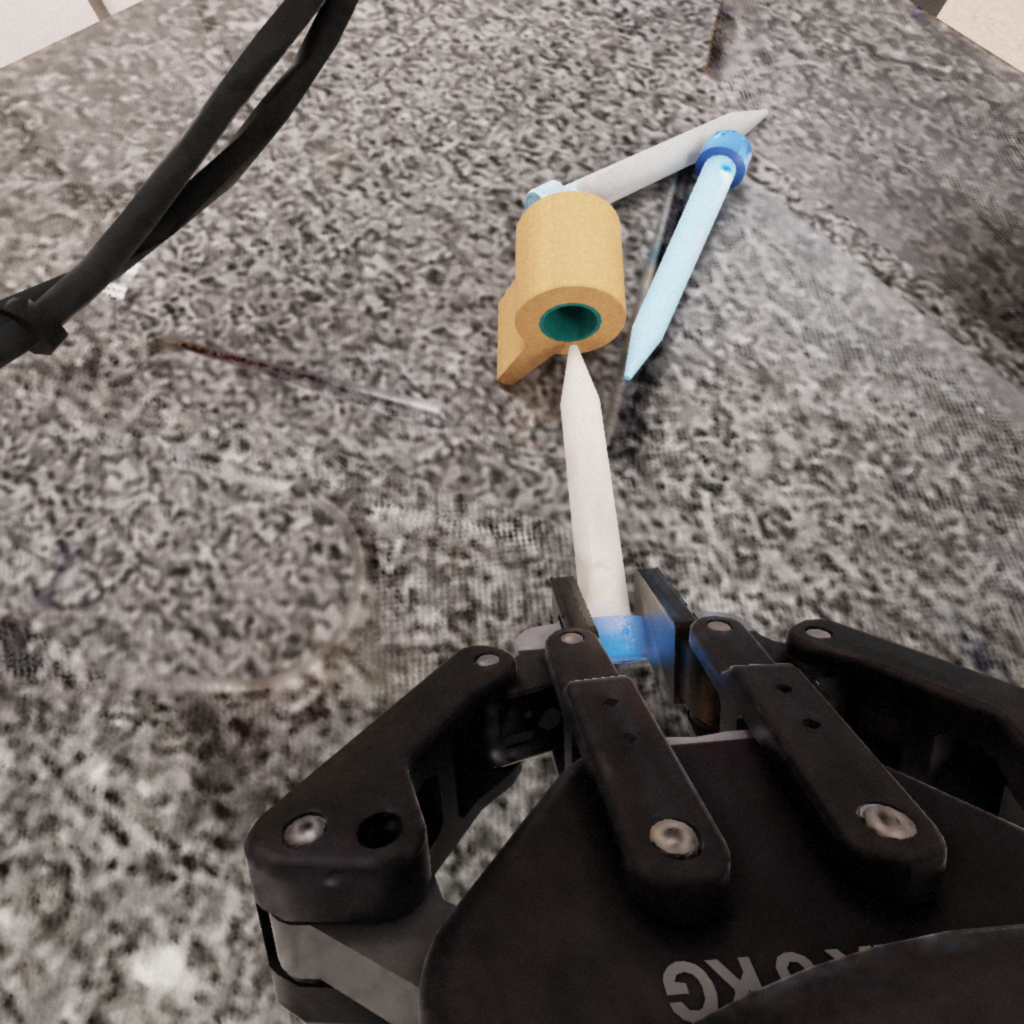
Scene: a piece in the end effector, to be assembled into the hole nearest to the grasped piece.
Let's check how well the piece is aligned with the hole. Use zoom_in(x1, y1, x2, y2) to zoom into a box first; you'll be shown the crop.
zoom_in(480, 250, 690, 460)
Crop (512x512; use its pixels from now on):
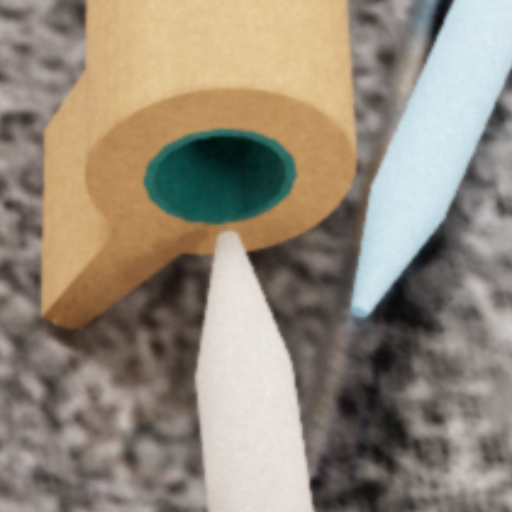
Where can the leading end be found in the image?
x=227, y=237
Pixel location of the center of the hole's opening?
x=219, y=178
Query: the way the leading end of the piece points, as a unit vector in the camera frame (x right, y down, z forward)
[-0.06, -0.94, 0.34]
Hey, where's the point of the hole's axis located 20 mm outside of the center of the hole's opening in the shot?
x=223, y=306
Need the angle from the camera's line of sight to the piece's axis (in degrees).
55
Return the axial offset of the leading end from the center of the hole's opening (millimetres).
3.7
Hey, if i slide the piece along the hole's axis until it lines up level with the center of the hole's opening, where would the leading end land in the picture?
x=227, y=215
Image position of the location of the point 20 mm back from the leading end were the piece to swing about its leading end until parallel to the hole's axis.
x=231, y=362
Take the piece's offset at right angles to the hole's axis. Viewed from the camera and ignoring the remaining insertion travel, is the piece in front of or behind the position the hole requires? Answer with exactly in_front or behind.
behind
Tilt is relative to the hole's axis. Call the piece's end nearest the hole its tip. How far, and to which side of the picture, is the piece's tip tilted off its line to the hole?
4° to the left
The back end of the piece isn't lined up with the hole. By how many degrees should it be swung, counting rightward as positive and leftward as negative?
-4°
